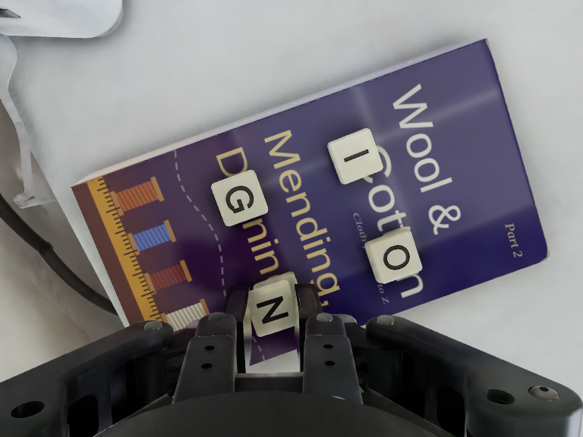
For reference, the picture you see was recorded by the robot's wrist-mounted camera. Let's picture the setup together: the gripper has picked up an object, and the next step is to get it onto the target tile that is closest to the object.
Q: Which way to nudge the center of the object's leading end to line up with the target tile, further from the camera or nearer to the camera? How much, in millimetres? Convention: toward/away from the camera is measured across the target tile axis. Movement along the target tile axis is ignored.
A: 0.4 mm further
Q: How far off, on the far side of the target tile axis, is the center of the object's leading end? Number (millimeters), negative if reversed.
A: -0.4
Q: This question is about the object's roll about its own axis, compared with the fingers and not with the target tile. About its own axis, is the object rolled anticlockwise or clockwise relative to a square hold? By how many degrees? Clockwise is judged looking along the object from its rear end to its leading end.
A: 18° anticlockwise
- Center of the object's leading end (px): [272, 306]
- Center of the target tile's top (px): [280, 299]
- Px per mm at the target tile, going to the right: 2.3
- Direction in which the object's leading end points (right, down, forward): [-0.04, -0.14, 0.99]
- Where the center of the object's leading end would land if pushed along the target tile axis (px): [272, 299]
